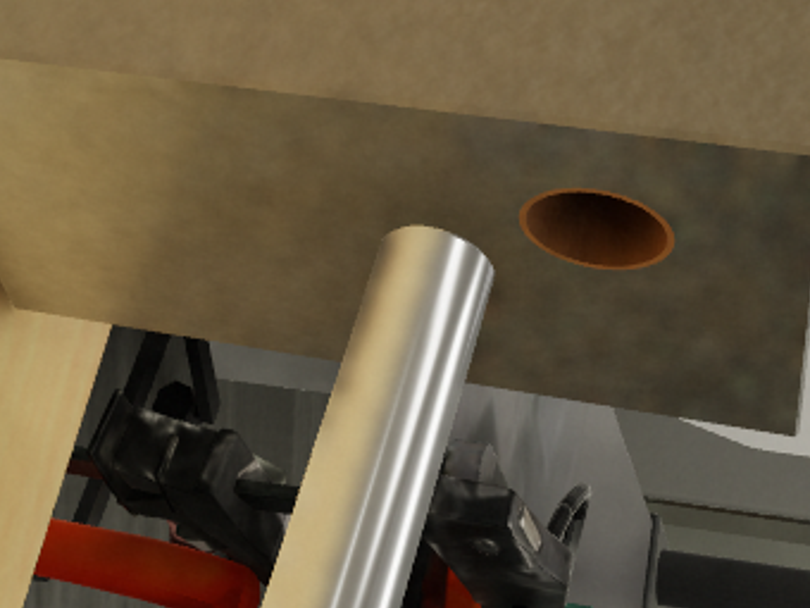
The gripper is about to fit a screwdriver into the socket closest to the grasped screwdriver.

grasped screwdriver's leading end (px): (439, 253)
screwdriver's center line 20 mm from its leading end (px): (355, 529)
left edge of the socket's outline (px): (525, 214)
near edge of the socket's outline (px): (605, 194)
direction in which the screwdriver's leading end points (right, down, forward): [0.32, -0.76, 0.56]

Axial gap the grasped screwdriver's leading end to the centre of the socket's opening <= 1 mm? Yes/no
no
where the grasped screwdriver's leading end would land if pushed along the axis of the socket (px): (461, 158)

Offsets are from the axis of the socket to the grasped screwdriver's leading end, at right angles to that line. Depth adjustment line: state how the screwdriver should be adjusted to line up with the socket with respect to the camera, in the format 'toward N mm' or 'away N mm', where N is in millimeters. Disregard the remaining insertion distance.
away 5.7 mm

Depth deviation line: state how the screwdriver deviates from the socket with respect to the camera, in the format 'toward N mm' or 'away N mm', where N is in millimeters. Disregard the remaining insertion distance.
toward 5.7 mm

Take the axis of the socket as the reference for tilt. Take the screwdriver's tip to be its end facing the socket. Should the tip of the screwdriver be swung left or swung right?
It should be swung left.

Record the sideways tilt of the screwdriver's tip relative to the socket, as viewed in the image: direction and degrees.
Right, 4°
